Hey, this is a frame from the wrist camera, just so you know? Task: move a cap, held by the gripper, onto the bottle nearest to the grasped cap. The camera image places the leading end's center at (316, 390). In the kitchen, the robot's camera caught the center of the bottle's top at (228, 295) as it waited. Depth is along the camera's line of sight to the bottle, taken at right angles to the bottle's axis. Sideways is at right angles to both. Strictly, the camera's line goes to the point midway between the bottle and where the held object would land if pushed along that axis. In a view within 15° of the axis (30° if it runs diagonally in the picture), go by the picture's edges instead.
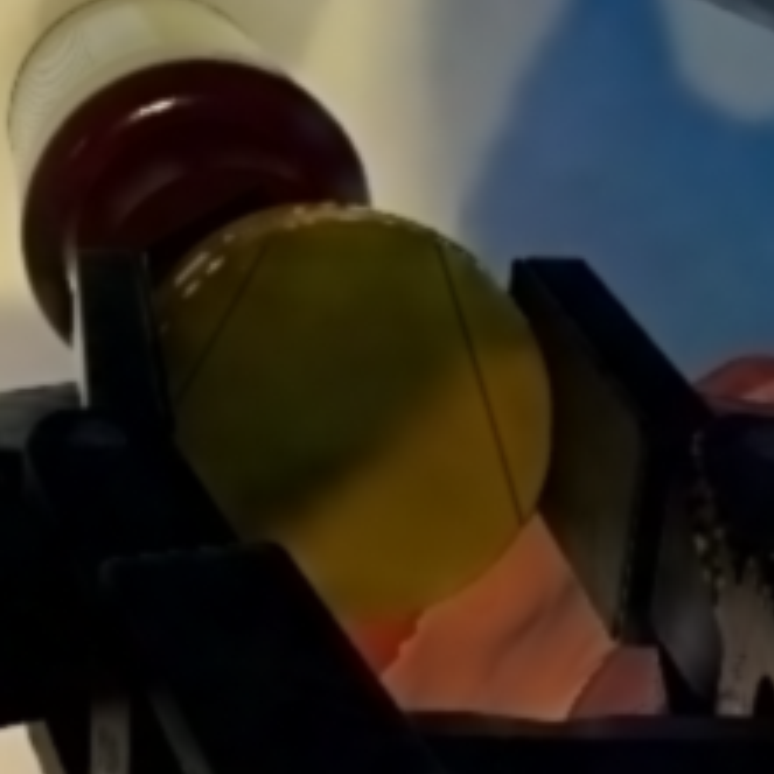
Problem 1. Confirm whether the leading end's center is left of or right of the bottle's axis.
Right

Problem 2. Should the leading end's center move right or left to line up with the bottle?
Left

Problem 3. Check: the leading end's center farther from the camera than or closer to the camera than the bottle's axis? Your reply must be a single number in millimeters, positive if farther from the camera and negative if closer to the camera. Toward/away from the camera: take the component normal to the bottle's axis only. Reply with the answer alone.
+2.7

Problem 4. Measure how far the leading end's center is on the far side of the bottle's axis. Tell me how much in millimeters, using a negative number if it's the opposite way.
+2.7

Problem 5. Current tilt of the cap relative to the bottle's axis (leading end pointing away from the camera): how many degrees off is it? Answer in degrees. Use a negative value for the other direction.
+9

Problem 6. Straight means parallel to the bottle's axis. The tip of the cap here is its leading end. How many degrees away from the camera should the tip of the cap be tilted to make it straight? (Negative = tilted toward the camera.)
-9°
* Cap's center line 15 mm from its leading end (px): (348, 424)
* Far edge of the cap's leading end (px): (404, 554)
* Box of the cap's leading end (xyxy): [127, 202, 505, 576]
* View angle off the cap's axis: 17°
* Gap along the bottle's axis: 29.2 mm
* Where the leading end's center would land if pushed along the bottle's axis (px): (265, 299)
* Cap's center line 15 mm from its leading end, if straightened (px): (349, 449)
